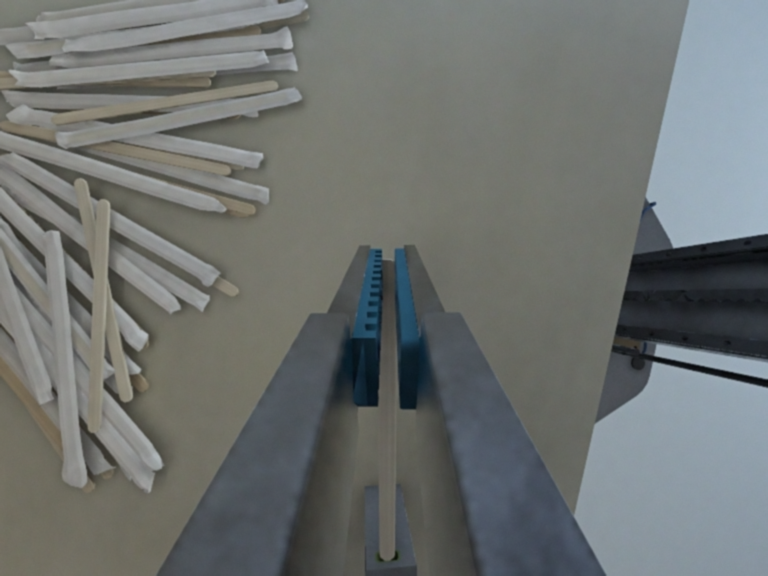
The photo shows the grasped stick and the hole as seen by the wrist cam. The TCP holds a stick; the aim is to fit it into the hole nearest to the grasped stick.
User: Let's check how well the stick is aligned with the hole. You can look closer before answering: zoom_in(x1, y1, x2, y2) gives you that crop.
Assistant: zoom_in(340, 466, 450, 576)
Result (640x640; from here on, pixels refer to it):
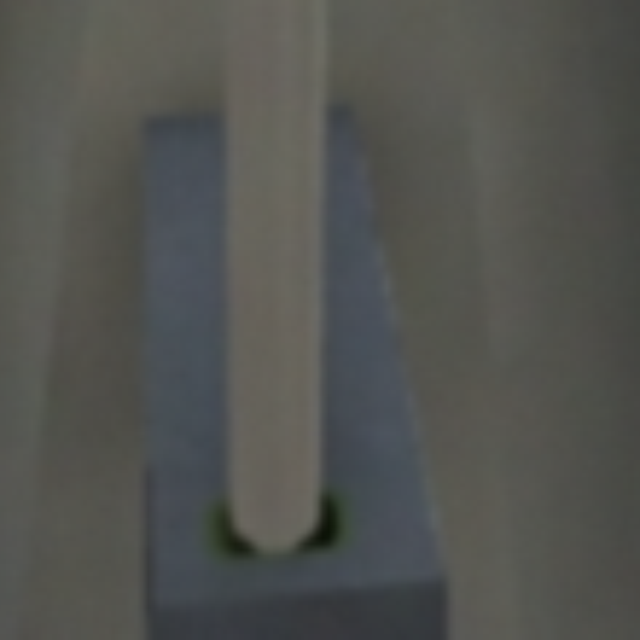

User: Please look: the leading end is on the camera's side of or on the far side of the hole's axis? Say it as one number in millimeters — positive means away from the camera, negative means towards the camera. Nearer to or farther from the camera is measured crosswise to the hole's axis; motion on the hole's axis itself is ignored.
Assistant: -5.8

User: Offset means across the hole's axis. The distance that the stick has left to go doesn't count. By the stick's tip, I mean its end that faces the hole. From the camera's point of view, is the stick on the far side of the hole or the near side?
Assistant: The near side

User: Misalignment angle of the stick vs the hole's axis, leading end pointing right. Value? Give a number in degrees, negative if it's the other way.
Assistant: 0

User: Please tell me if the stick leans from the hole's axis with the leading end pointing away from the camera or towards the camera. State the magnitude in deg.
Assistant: Away, 17°

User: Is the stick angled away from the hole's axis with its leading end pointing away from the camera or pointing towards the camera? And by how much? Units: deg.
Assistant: Away, 17°
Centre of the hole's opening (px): (277, 524)
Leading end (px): (274, 539)
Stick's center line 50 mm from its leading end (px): (275, 50)
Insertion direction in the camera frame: [0.01, 1.00, -0.03]
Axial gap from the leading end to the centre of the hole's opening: 4.3 mm
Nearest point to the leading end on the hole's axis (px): (277, 471)
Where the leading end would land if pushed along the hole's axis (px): (274, 595)
